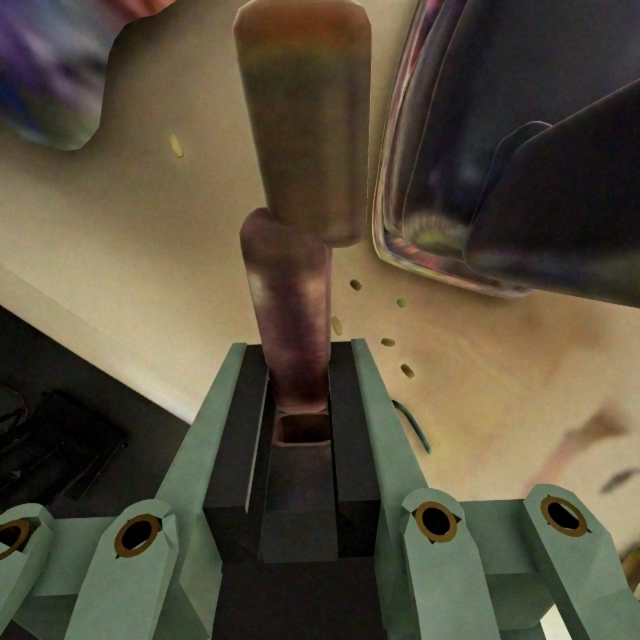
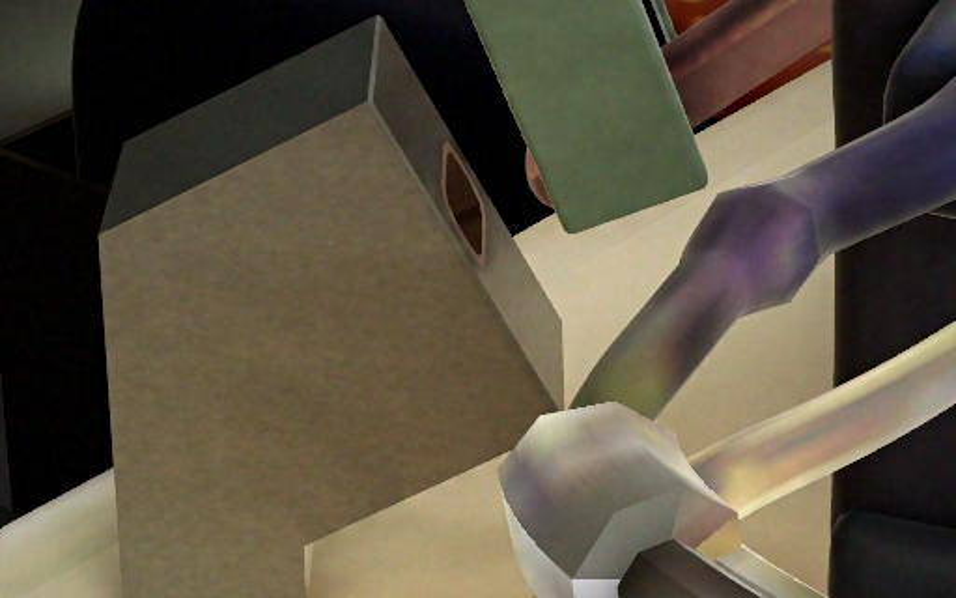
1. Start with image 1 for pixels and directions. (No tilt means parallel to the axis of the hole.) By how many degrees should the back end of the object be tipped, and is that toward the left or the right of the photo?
2°, toward the right.

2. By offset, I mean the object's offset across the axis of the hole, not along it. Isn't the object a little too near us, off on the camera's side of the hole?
No

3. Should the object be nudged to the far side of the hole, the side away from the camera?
No

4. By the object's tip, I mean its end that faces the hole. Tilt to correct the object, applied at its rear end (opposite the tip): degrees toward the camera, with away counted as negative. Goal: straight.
-8°
